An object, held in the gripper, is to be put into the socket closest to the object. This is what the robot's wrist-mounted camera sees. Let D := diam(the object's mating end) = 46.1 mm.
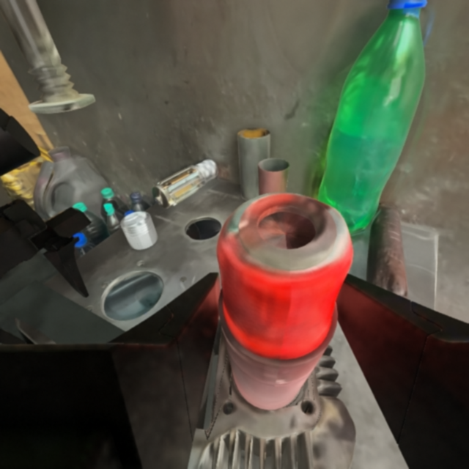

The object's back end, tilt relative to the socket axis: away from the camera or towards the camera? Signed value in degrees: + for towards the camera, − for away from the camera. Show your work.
Lower end at (266, 368)
50 mm back along its center line: (270, 342)
If it were straight, that would be at (269, 333)
The difference has a component of 9.0 px towards the camera
At about 1.78 px/mm, that's 9.0 / 1.78 = 5.1 mm
Its back end leans asin(5.1 / 50) = 6° that way, so its lower end points away from the camera
=> 6
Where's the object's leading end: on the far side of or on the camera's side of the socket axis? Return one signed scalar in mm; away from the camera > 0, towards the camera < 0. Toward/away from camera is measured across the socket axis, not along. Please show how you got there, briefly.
Lower end at (266, 368), socket at (265, 369)
Gap along the axis ≈ 6.2 mm
Pushed straight in, it lands at (266, 372)
Its miss has a component of 3.3 px towards the camera
Scale that way ≈ 1.51 px/mm
Offset = 3.3 / 1.51 = 2.2 mm
=> -2.2
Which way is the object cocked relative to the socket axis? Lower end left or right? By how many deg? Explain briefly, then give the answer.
Lower end at (266, 368)
50 mm back along its center line: (270, 342)
If it were straight, that would be at (269, 333)
The difference has a component of 1.9 px right
At about 1.86 px/mm, that's 1.9 / 1.86 = 1.0 mm
Its back end leans asin(1.0 / 50) = 1° that way, so its lower end points left
=> 1 degree left
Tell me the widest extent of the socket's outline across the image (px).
74
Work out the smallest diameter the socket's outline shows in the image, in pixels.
66
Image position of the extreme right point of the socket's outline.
(300, 374)
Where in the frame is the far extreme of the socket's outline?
(267, 336)
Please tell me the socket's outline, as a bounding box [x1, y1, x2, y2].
[232, 336, 299, 408]
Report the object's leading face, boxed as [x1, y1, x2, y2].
[233, 334, 301, 409]
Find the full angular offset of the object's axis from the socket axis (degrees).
6
